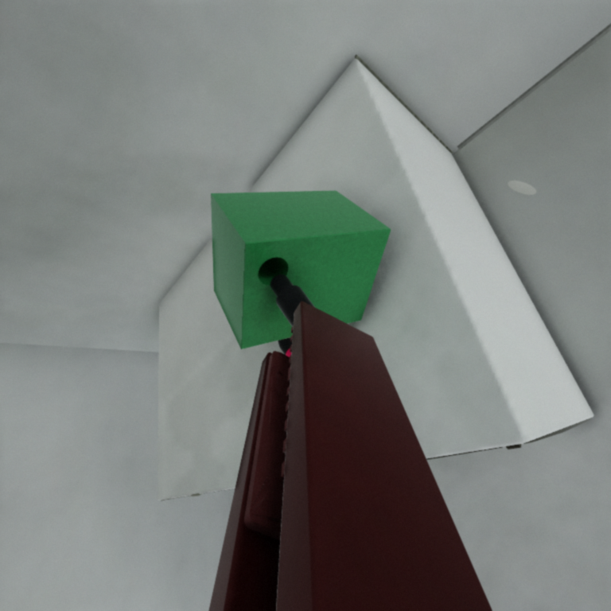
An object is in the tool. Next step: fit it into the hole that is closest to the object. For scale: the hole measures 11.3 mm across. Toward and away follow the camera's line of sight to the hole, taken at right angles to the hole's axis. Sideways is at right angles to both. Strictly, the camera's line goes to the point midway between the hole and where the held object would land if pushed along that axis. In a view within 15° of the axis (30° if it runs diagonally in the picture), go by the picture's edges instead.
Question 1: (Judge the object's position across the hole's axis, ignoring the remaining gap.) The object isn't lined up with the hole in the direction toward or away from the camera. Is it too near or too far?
Too far
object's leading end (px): (279, 282)
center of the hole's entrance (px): (273, 271)
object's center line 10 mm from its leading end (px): (290, 299)
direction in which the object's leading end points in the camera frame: [-0.44, -0.59, 0.67]
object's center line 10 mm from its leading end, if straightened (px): (291, 299)
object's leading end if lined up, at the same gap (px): (275, 274)
